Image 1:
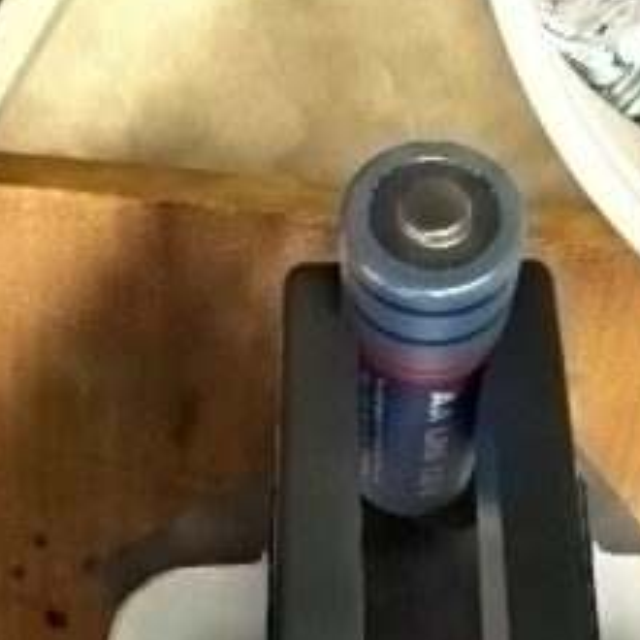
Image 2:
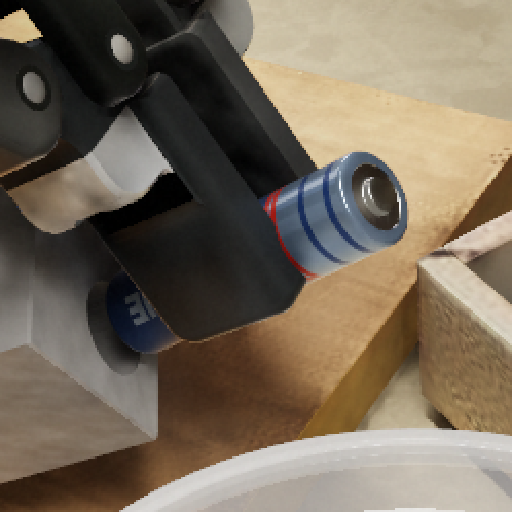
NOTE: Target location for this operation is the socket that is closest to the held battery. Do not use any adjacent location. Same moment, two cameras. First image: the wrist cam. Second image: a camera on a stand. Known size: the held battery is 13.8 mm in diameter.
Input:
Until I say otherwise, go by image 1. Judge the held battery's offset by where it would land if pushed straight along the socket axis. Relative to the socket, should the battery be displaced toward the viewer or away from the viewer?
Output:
Toward the viewer
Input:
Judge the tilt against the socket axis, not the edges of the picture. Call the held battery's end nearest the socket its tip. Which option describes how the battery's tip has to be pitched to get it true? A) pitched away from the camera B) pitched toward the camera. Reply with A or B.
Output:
B
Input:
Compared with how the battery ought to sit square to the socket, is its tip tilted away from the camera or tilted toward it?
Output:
Away from the camera
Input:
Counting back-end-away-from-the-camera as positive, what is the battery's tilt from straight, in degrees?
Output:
-14.6 degrees
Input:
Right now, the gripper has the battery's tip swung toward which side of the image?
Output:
Left
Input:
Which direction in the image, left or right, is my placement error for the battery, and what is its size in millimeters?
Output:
Left, 4.2 mm
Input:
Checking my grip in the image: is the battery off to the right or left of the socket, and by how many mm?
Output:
Left, 4.2 mm
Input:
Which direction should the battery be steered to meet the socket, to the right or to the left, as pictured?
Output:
It should be steered to the right.
